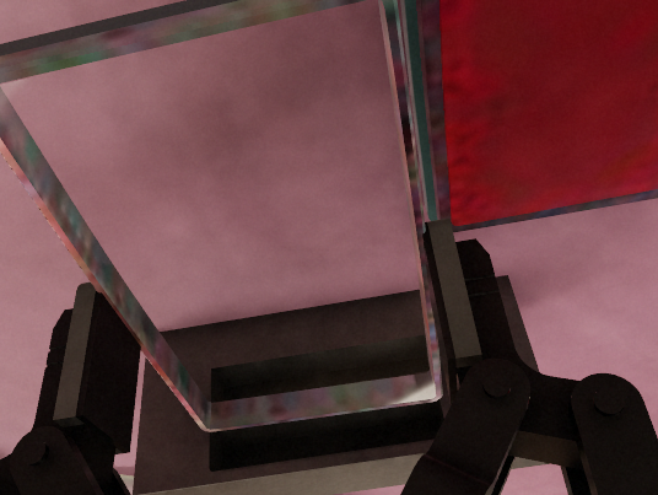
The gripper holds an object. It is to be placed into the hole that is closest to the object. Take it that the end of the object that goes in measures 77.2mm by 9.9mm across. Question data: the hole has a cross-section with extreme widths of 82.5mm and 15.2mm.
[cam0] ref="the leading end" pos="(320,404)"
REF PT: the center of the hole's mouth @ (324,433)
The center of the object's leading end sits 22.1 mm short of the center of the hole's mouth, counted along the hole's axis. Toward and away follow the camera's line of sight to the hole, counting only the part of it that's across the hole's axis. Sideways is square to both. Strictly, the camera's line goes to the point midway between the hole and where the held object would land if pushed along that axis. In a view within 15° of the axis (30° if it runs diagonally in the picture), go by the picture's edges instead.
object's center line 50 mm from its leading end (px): (287,306)
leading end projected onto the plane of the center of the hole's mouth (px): (330,432)
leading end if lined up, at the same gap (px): (313,406)
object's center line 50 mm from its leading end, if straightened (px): (287,319)
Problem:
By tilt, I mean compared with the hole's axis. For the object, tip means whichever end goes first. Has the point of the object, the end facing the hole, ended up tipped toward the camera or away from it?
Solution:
Toward the camera
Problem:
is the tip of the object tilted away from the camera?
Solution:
no
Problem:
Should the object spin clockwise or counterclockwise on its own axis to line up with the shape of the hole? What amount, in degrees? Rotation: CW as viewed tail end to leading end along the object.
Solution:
counterclockwise, 1 degree
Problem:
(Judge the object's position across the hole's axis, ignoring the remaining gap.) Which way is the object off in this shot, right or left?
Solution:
It's off to the right.
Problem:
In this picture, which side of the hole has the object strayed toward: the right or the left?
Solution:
It has strayed toward the right.
